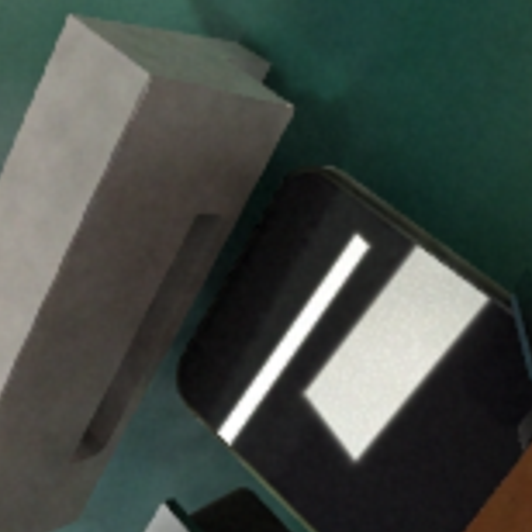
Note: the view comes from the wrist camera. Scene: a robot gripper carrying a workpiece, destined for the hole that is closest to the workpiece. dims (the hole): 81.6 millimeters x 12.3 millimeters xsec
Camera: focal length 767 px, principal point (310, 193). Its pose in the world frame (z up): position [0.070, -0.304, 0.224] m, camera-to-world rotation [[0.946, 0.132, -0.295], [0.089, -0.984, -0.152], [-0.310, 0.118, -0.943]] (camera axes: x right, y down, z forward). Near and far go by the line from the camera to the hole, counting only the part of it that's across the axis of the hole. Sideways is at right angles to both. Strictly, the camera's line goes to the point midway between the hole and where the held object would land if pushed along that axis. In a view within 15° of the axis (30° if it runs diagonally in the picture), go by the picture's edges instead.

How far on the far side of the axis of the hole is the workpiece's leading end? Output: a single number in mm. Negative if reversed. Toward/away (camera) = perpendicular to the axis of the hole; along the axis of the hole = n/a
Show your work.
Leading end at (237, 271), hole at (145, 342)
Gap along the axis ≈ 2.9 mm
Pushed straight in, it lands at (230, 265)
Its miss has a component of 8.2 px away from the camera
Scale that way ≈ 1.77 px/mm
Offset = 8.2 / 1.77 = 4.6 mm
So: +4.6

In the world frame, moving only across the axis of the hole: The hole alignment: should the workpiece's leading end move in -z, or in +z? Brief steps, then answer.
Move down in the image ≈ 30.3 mm, along [-0.48, -0.73, 0.49]
Move away from the camera ≈ -4.7 mm, along [0.01, -0.56, -0.83]
z: 30.3 × 0.49 + -4.7 × -0.83 = 18.7 mm
So: +z

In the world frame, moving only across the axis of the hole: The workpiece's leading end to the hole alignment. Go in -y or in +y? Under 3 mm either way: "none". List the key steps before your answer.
Move down in the image ≈ 30.3 mm, along [-0.48, -0.73, 0.49]
Move away from the camera ≈ -4.7 mm, along [0.01, -0.56, -0.83]
y: 30.3 × -0.73 + -4.7 × -0.56 = -19.5 mm
So: -y

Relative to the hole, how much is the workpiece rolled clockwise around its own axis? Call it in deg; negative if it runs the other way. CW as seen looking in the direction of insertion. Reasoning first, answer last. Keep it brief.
Across its leading end, its midline runs from (181, 367) to (297, 166)
Matched to the hole, that would run from (182, 366) to (297, 166)
So it's rolled about 1° clockwise
So: +1

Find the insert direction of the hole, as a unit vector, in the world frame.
[-0.88, 0.39, -0.27]

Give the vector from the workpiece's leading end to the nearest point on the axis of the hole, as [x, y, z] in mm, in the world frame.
[-14.4, -19.5, 18.6]

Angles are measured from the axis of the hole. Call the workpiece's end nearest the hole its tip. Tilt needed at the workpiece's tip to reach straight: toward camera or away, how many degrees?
Away, 4°
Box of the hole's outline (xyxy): [67, 213, 228, 465]
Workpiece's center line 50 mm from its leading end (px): (375, 390)
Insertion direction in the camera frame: [-0.71, -0.53, 0.45]
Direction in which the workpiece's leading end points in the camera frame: [-0.73, -0.56, 0.40]
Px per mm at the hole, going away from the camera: 1.8
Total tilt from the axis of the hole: 4°
